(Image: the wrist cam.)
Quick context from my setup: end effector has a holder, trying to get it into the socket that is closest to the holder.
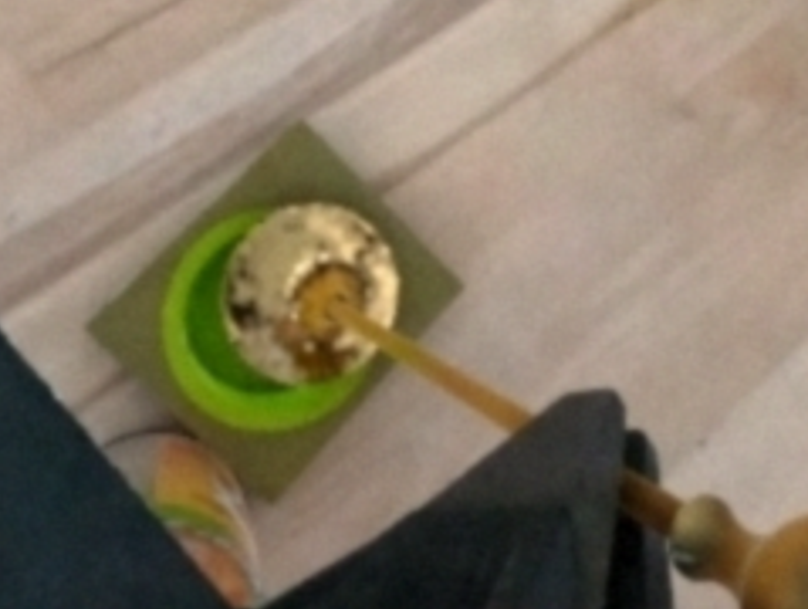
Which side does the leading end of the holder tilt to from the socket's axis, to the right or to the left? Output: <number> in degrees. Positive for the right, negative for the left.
-6

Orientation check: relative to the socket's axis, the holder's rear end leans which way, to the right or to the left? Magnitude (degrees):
6° right

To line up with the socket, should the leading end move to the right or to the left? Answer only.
left

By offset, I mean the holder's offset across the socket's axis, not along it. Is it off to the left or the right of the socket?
right

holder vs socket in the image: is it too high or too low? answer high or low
high

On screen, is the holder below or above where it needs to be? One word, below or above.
above

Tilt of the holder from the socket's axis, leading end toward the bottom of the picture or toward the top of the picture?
up

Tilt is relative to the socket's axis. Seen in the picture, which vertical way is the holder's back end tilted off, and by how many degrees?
Down, 4°
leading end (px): [311, 292]
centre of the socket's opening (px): [276, 317]
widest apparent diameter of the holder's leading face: 183 px
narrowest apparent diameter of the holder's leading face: 168 px
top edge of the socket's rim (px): [277, 226]
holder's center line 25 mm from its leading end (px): [330, 304]
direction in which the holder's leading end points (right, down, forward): [-0.36, 0.03, 0.93]
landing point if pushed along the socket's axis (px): [309, 291]
